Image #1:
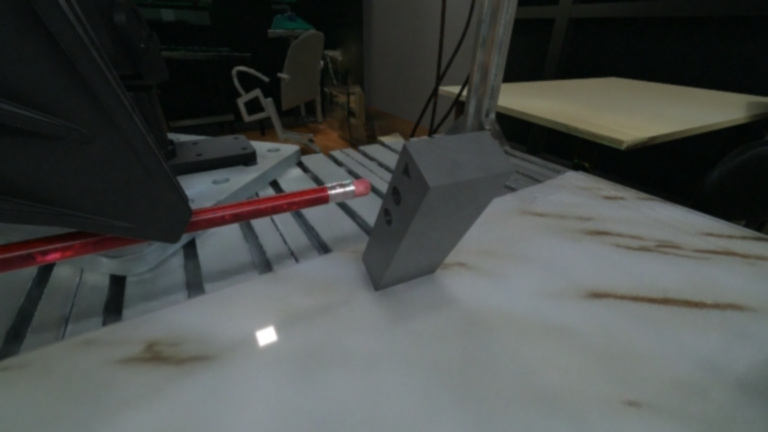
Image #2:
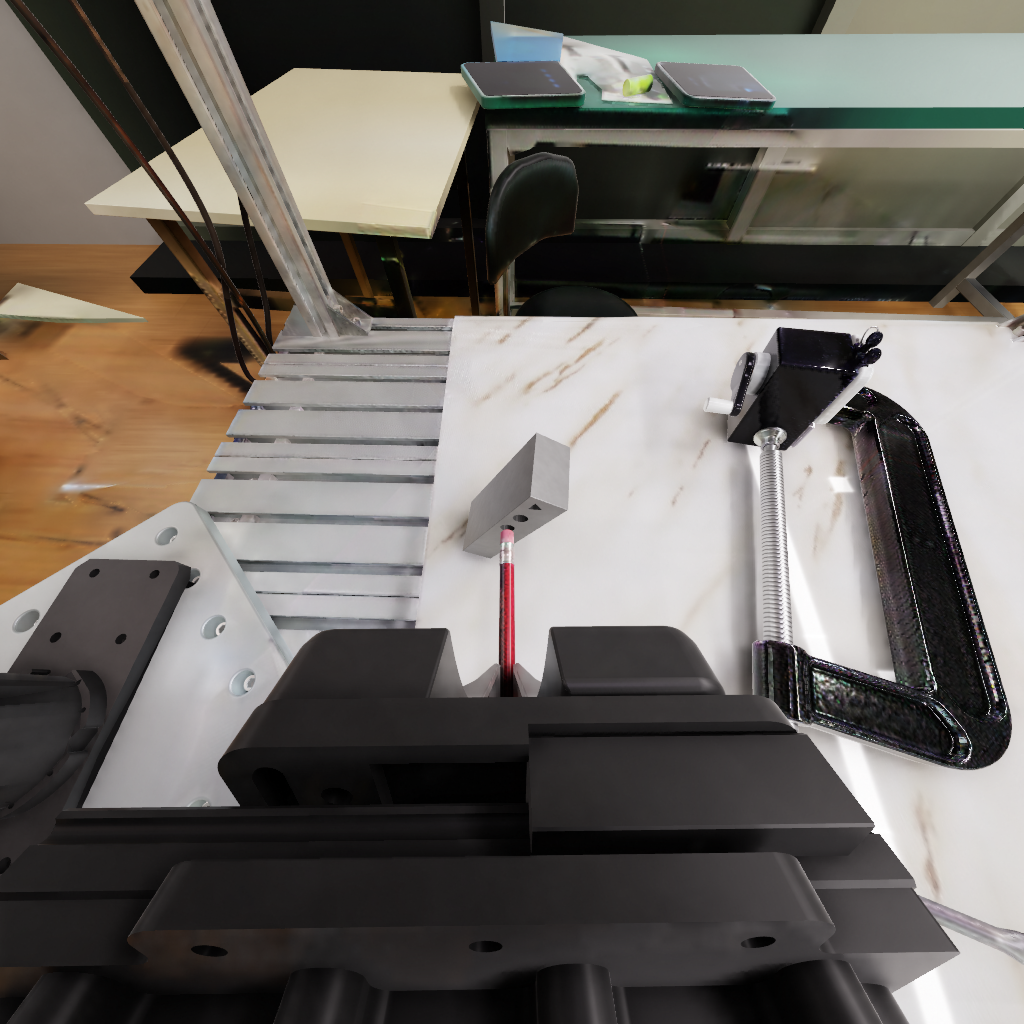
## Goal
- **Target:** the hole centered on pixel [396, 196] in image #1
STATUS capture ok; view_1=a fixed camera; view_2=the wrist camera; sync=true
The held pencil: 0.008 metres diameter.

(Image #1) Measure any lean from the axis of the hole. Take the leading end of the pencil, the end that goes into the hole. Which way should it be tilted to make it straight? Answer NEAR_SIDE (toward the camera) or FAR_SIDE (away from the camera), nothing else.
NEAR_SIDE
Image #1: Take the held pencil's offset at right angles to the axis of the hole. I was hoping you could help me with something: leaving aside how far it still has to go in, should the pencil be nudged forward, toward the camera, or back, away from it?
forward
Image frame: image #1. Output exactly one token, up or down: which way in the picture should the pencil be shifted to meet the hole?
down
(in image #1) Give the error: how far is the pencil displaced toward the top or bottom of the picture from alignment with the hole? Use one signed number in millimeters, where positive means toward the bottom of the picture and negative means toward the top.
-6 mm
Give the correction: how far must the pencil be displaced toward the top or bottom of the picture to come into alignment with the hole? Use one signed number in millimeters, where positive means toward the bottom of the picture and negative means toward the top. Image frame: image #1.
+6 mm
